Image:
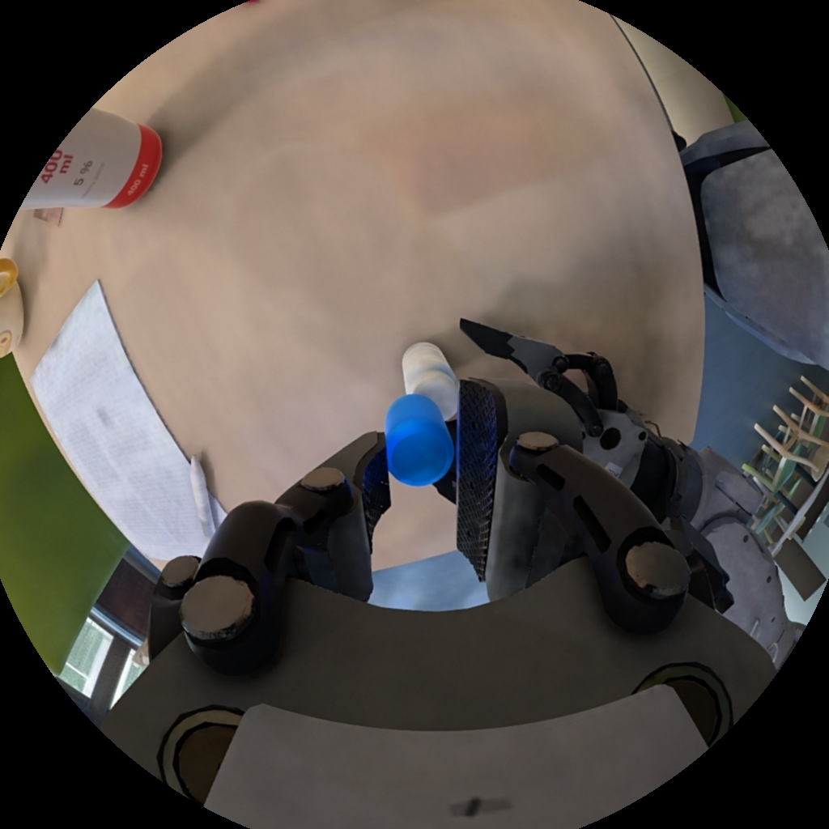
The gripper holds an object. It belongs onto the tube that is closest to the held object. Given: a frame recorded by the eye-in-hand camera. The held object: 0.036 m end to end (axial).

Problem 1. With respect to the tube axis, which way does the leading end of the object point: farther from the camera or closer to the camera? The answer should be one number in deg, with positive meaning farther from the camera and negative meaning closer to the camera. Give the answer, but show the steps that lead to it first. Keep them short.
If it were straight, the object would be seen about 29° from end-on
It's seen about 20° from end-on
Its rear end leans 29 - 20 = 9° closer to the camera, so its leading end points farther from the camera
Answer: 9

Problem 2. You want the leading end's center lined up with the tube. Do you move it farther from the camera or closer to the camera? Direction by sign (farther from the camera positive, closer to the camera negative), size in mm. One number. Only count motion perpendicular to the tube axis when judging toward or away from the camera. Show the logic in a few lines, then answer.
Leading end at [413, 421], tube at [436, 402]
Gap along the axis ≈ 5.1 mm
Pushed straight on, it lands at [412, 415]
Its miss has a component of 7.1 px farther from the camera
Scale that way ≈ 2.0 px/mm
Offset = 7.1 / 2.0 = 3.6 mm
Answer: -3.6

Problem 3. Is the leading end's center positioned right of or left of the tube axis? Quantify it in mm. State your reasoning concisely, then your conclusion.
Leading end at [413, 421], tube at [436, 402]
Gap along the axis ≈ 5.1 mm
Pushed straight on, it lands at [412, 415]
Its miss has a component of 26.4 px left
Scale that way ≈ 2.24 px/mm
Offset = 26.4 / 2.24 = 11.8 mm
Answer: 11.8 mm left
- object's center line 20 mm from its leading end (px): [416, 439]
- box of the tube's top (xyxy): [412, 379, 460, 424]
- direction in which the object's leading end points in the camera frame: [-0.05, -0.32, 0.95]
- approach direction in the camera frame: [-0.08, -0.46, 0.89]
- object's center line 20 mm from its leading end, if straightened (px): [417, 446]
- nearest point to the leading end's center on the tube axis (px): [438, 407]
